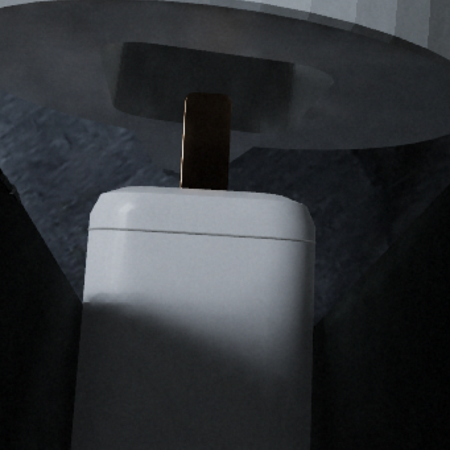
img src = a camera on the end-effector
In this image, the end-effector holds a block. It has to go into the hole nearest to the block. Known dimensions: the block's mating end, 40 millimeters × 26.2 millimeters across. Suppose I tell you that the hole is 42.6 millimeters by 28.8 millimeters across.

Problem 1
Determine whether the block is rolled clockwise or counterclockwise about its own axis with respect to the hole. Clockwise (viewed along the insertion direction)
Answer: counterclockwise
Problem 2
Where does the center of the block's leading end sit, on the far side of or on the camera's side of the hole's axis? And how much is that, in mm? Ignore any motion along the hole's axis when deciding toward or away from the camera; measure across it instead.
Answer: camera's side, 1.6 mm
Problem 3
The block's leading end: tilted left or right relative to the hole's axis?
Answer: left
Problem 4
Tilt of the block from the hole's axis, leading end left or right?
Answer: left
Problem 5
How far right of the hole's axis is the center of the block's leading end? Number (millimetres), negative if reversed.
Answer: 0.2
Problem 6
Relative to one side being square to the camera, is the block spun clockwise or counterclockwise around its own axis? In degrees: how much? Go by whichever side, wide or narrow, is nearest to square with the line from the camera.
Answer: 0°
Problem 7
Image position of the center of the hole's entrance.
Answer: (207,96)
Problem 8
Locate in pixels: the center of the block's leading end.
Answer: (207,104)
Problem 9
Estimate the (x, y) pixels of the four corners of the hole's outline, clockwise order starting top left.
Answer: (95,35), (346,70), (281,137), (114,113)
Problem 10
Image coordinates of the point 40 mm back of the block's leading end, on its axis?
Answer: (191,405)
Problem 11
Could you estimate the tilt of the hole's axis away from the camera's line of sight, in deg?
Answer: 76°
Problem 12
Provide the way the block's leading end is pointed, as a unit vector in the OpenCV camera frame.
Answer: [0.06, -0.98, 0.19]
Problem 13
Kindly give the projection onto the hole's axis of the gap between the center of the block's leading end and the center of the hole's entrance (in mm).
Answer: 1.6 mm
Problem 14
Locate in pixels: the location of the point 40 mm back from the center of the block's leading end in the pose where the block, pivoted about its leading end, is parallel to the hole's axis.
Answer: (168,403)
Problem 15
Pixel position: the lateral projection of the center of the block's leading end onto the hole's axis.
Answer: (205,107)
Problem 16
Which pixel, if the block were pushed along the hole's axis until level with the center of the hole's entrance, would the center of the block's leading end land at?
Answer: (209,93)
